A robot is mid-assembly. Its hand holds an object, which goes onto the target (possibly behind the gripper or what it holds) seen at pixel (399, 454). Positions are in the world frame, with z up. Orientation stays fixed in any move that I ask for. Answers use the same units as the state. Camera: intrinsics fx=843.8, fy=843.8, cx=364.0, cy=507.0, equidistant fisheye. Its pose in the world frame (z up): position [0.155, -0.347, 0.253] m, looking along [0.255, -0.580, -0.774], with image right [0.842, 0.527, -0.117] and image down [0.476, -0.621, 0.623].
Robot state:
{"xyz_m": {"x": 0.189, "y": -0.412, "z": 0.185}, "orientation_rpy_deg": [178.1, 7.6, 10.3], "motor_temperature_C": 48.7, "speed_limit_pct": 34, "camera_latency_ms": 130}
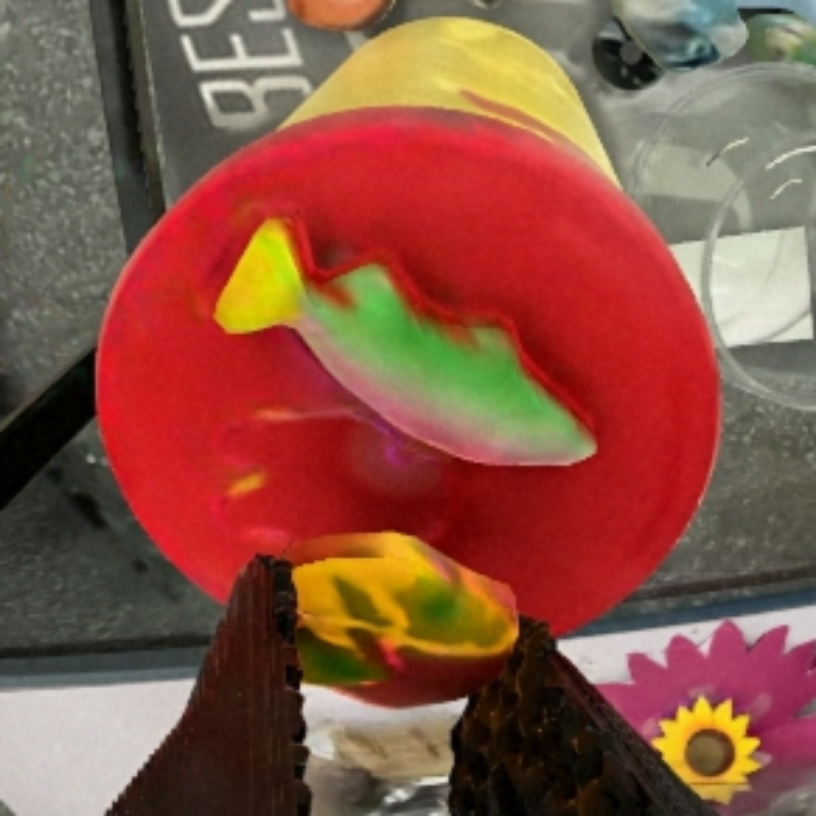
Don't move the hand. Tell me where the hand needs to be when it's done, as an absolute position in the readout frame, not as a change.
{"x": 0.189, "y": -0.412, "z": 0.185}

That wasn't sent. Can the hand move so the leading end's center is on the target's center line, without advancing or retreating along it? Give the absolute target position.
{"x": 0.185, "y": -0.406, "z": 0.185}

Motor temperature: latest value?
48.7 C
